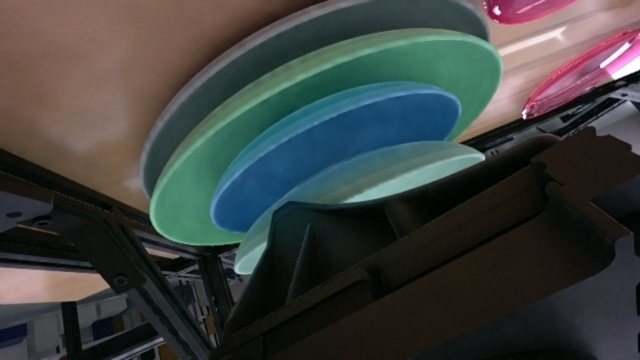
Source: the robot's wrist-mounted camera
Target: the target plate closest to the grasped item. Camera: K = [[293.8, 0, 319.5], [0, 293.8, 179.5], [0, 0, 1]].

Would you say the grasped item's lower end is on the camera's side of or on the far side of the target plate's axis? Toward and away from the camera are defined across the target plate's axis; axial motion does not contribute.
far side

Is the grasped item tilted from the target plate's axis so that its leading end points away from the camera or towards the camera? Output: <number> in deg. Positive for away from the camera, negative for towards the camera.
0

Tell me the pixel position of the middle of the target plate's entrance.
(339, 179)

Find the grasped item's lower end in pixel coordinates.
(342, 185)

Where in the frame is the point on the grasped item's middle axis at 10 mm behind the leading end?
(347, 196)

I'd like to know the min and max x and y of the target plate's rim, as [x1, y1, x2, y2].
[214, 93, 457, 231]

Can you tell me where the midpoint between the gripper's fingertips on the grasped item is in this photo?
(287, 210)

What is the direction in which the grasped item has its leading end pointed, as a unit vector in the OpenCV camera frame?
[-0.39, -0.87, 0.31]

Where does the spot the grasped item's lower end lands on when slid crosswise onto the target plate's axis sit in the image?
(341, 181)

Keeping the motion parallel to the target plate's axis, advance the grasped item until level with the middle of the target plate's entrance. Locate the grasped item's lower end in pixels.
(341, 183)
